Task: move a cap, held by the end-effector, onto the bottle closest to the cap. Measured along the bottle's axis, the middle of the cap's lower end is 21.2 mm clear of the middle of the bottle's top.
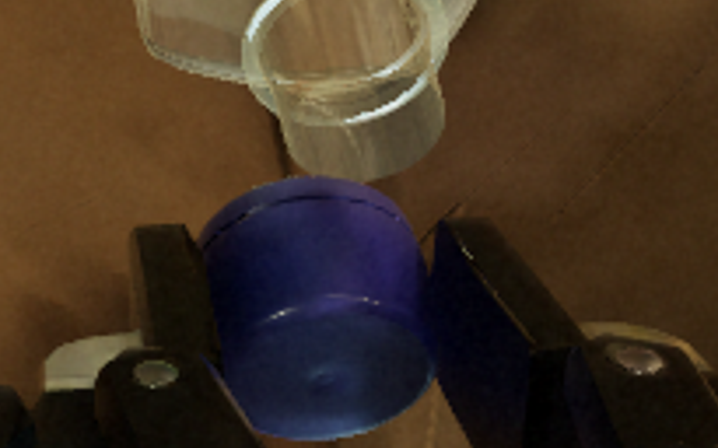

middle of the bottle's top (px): (364, 128)
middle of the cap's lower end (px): (300, 251)
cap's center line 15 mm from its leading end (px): (317, 337)
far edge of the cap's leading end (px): (319, 319)
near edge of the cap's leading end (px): (280, 175)
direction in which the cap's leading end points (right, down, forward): [-0.01, -0.69, 0.73]
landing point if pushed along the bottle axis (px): (280, 146)
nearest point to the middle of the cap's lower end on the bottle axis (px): (392, 233)
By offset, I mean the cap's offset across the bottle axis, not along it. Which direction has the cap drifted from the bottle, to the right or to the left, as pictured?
It has drifted to the left.
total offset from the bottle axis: 12 mm
